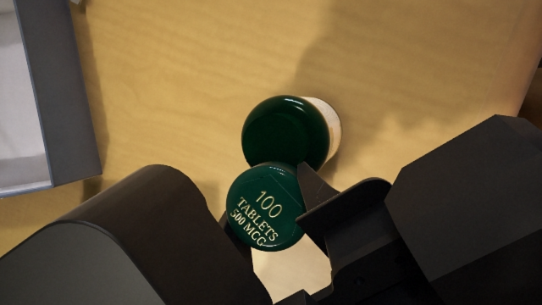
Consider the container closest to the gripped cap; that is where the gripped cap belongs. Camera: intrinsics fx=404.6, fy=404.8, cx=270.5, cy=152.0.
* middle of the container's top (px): [271, 145]
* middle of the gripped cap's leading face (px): [275, 201]
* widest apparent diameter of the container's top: 63 px
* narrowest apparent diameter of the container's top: 60 px
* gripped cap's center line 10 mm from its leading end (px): [270, 205]
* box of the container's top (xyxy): [242, 114, 302, 176]
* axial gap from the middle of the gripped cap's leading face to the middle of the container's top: 4.5 mm
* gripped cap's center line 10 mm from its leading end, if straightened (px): [270, 206]
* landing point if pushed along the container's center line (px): [277, 198]

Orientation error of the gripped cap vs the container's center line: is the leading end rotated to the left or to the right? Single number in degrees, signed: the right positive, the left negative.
-1

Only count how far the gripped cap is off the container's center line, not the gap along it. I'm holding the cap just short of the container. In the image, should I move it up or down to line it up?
up

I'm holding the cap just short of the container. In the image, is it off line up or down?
down
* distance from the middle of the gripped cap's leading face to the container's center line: 26.9 mm
